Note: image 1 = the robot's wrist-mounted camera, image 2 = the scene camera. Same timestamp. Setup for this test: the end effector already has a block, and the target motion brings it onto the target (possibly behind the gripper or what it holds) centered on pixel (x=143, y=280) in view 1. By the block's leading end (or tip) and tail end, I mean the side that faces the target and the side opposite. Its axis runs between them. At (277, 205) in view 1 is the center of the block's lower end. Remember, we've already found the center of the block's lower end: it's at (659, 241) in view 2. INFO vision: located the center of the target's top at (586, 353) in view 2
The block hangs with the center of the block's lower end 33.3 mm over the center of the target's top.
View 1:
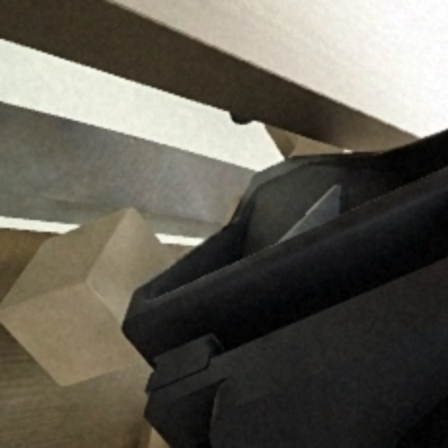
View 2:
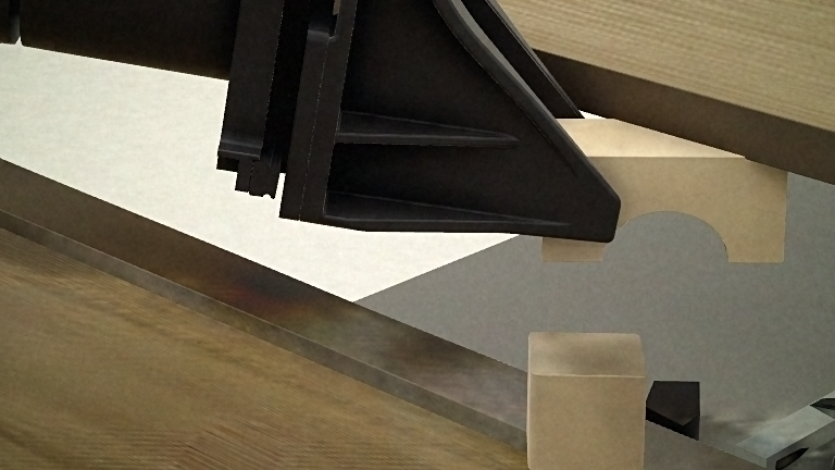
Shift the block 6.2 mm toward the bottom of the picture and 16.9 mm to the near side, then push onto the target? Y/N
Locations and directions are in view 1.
Yes. It's already straight, so go ahead.
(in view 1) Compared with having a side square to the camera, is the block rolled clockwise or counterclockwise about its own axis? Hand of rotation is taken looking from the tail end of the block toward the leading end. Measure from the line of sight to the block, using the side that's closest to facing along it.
Counterclockwise
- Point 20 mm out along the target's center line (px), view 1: (210, 256)
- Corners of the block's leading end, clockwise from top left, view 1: (274, 100), (323, 180), (281, 330), (215, 238)
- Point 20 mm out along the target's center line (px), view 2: (588, 283)
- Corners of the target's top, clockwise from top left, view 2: (527, 331), (641, 332), (647, 375), (529, 374)
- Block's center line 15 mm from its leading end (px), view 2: (660, 188)
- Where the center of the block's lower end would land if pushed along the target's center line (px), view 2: (654, 358)
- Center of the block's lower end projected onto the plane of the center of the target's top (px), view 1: (171, 244)
